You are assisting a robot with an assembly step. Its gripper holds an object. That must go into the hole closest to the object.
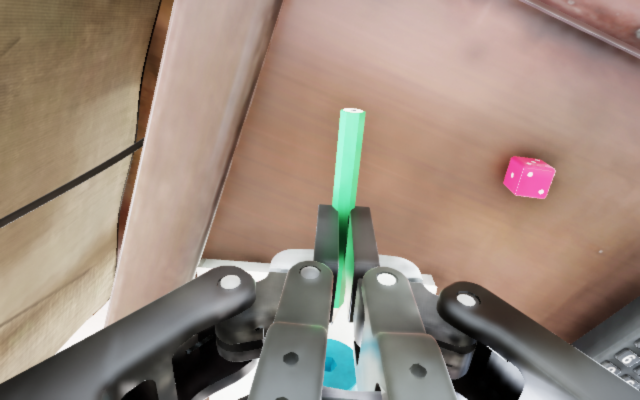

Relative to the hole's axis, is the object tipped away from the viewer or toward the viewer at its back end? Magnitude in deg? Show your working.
If it were straight, the object would be seen about 48° from end-on
It's seen about 49° from end-on
Its back end leans 49 - 48 = 1° away from the viewer, so its leading end points toward the viewer
Answer: away, 1°
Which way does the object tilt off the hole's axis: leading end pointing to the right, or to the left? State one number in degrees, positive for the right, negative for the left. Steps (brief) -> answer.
Leading end at [331, 325]
50 mm back along its center line: [342, 212]
If it were straight, that would be at [343, 214]
The difference has a component of 1.0 px to the left
At about 2.87 px/mm, that's 1.0 / 2.87 = 0.3 mm
Its back end leans asin(0.3 / 50) = 0° that way
Answer: 0
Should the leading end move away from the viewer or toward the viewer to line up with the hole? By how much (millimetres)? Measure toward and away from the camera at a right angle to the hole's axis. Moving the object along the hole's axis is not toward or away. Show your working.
Leading end at [331, 325], hole at [326, 363]
Gap along the axis ≈ 23.2 mm
Pushed straight in, it lands at [326, 367]
Its miss has a component of 3.1 px toward the viewer
Scale that way ≈ 1.86 px/mm
Offset = 3.1 / 1.86 = 1.7 mm
Answer: away, 1.7 mm
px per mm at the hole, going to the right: 2.3
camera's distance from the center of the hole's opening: 18.3 cm
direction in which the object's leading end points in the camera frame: [-0.07, 0.91, 0.40]
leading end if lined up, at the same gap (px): [331, 322]
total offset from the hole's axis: 1.7 mm
